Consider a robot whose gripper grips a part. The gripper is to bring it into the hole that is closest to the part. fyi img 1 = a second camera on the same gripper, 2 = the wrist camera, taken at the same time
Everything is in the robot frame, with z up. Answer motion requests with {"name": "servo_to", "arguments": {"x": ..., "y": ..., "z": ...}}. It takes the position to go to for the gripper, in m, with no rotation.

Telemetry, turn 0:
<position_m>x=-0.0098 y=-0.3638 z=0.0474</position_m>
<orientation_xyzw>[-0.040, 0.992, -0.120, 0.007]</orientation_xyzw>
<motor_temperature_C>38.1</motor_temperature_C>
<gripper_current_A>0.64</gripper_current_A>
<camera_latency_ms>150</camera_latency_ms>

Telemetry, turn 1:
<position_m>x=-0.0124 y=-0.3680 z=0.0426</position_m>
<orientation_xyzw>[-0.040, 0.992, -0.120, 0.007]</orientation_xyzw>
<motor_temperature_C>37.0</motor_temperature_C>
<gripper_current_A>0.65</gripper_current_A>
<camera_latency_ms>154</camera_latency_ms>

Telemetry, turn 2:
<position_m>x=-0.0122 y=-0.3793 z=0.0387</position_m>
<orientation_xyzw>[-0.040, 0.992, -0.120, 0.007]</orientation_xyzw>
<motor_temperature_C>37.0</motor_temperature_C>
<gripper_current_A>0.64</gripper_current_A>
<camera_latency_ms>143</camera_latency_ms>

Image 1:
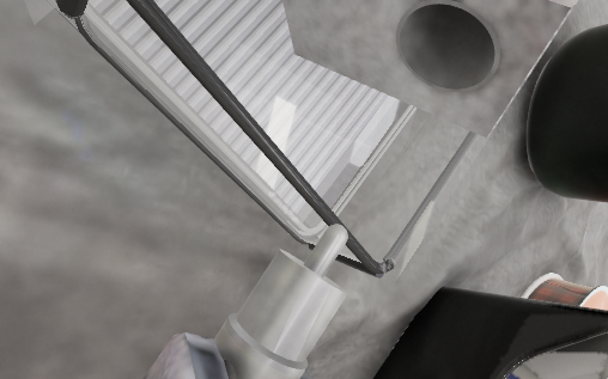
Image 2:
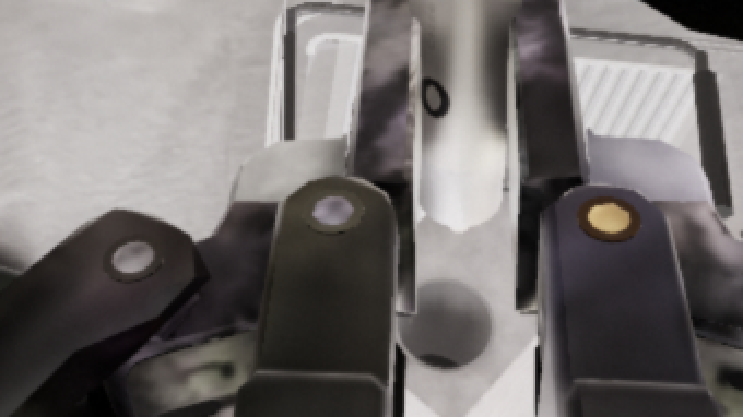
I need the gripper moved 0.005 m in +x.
{"name": "servo_to", "arguments": {"x": -0.0072, "y": -0.3793, "z": 0.0387}}
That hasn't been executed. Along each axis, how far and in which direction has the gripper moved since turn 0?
x=-0.0024 y=-0.0155 z=-0.0087
